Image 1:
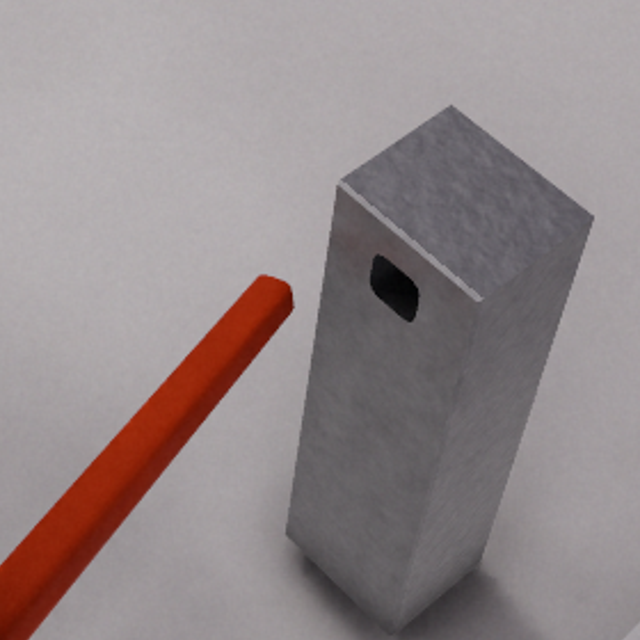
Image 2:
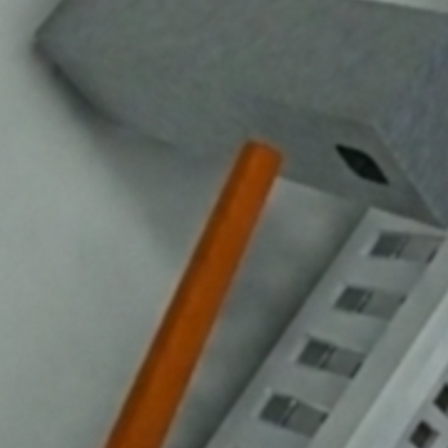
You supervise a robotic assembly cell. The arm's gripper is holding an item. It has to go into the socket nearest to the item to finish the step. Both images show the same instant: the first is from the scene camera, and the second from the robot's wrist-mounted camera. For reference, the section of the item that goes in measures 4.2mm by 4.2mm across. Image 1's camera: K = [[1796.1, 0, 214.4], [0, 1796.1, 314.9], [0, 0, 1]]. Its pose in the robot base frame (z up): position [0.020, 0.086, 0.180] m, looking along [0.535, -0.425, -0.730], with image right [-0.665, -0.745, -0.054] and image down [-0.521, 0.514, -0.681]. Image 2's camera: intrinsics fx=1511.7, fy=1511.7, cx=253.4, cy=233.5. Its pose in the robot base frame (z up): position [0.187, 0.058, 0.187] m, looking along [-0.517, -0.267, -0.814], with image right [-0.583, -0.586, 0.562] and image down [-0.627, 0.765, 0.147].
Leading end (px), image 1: (278, 290)
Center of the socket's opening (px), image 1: (394, 288)
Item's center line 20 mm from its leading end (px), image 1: (162, 427)
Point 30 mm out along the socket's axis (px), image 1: (150, 464)
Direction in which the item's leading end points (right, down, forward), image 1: [0.54, -0.62, 0.57]
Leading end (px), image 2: (264, 147)
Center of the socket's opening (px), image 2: (362, 164)
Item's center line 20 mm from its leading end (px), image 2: (188, 319)
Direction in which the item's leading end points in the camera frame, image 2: [0.40, -0.91, 0.13]
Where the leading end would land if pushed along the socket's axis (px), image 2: (298, 104)
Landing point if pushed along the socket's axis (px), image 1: (324, 258)
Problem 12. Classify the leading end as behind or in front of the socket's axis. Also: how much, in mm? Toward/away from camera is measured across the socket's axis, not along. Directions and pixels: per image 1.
7.6 mm behind
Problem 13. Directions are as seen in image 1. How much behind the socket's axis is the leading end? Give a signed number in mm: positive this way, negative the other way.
7.6
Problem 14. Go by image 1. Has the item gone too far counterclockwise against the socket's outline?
Yes
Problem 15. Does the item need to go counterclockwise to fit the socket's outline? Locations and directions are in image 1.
No
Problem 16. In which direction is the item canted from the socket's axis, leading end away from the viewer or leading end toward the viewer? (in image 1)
Away
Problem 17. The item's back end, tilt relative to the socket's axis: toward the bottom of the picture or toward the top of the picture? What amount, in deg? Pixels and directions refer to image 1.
12° down
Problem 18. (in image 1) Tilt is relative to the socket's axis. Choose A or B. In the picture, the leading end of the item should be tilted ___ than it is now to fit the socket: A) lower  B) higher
A
